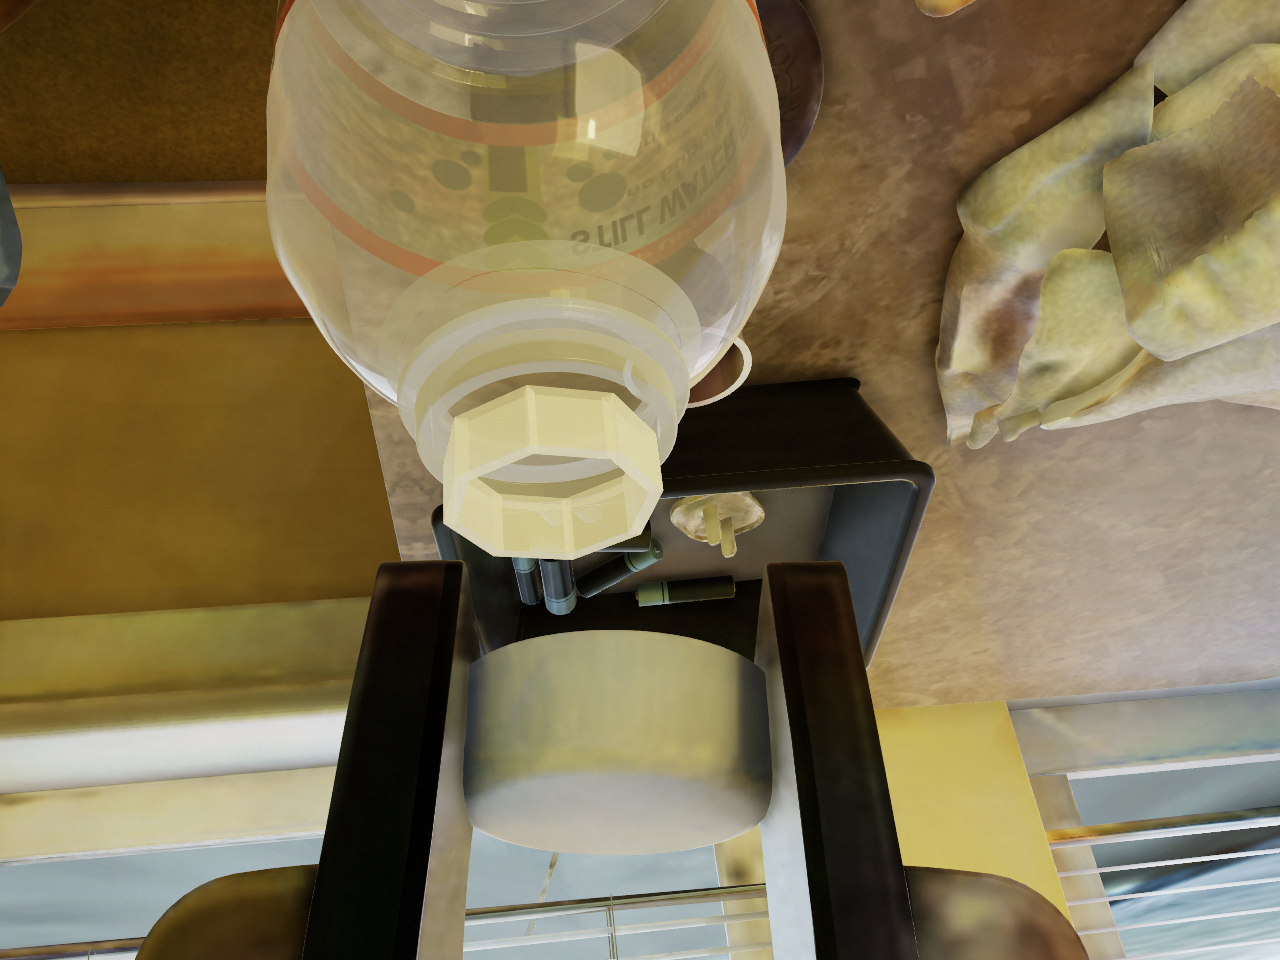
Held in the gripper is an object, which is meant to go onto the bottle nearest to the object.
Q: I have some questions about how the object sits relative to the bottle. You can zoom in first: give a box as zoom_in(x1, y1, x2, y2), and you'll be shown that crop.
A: zoom_in(140, 220, 880, 960)
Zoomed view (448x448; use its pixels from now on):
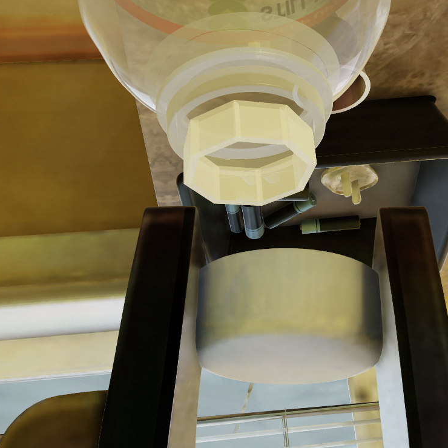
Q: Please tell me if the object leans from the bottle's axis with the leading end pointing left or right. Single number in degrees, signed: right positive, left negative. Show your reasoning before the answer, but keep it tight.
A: Leading end at (287, 287)
10 mm back along its center line: (286, 355)
If it were straight, that would be at (293, 354)
The difference has a component of 6.8 px left
At about 7.17 px/mm, that's 6.8 / 7.17 = 0.9 mm
Its tail end leans asin(0.9 / 10) = 5° that way, so its leading end points right
Answer: 5
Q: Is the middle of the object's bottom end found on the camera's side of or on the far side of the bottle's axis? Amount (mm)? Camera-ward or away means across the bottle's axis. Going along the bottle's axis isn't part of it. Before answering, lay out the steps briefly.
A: Leading end at (287, 287), bottle at (250, 173)
Gap along the axis ≈ 23.4 mm
Pushed straight on, it lands at (274, 155)
Its miss has a component of 16.7 px towards the camera
Scale that way ≈ 3.2 px/mm
Offset = 16.7 / 3.2 = 5.2 mm
Answer: 5.2 mm to the camera's side
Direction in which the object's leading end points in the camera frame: [0.00, -0.84, 0.54]
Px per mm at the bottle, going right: 5.9
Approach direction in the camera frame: [-0.10, -0.84, 0.54]
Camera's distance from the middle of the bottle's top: 12.2 cm
